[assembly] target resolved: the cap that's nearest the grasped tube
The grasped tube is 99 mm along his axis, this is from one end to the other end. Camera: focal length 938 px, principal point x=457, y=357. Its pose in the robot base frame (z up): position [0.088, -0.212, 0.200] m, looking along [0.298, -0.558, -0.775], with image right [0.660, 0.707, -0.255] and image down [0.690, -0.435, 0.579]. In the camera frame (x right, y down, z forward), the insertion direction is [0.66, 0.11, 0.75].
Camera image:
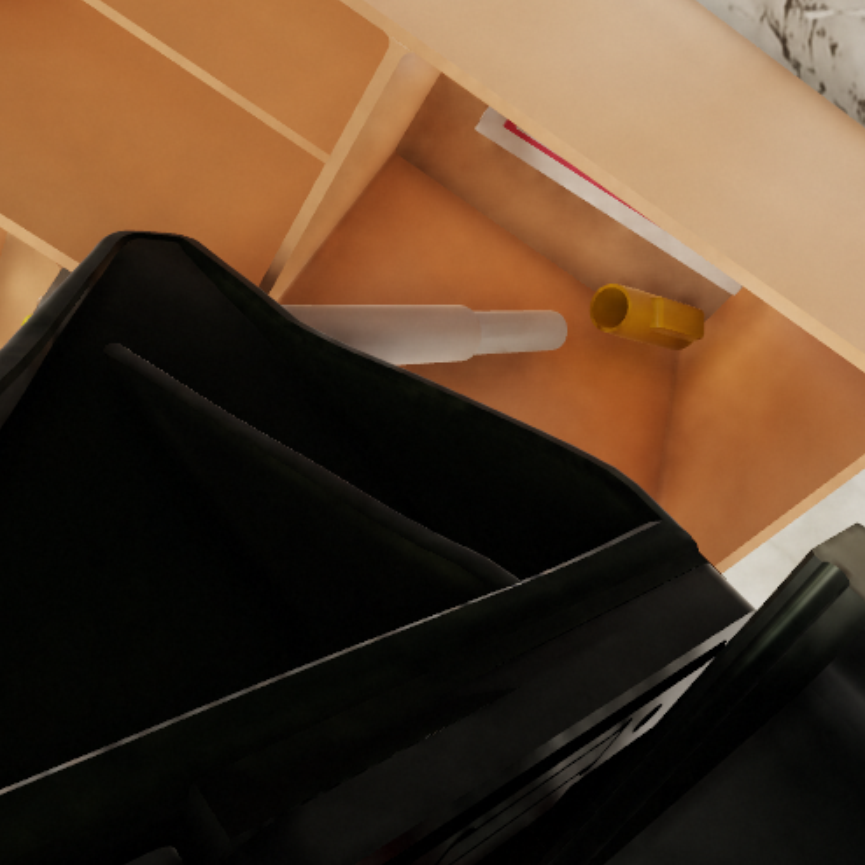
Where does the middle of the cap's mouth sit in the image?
x=610, y=307
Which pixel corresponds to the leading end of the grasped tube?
x=551, y=330
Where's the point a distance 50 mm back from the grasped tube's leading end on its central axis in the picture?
x=354, y=336
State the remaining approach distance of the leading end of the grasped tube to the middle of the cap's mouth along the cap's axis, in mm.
12.5 mm
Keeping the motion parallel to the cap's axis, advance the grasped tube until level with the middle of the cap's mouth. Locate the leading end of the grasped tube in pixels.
x=587, y=338
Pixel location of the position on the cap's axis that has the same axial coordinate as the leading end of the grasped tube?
x=574, y=297
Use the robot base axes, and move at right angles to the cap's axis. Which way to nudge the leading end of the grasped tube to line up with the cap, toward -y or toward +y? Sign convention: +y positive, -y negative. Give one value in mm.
7.1
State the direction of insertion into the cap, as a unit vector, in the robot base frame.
[0.73, 0.00, -0.68]
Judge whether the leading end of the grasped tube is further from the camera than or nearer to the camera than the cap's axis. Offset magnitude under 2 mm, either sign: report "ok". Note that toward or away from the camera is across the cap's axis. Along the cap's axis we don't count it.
Further
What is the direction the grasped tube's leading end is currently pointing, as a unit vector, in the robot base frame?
[0.64, 0.08, -0.76]
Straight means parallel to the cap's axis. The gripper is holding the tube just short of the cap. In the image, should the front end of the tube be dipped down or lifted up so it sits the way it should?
down
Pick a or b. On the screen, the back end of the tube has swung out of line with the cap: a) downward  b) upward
a
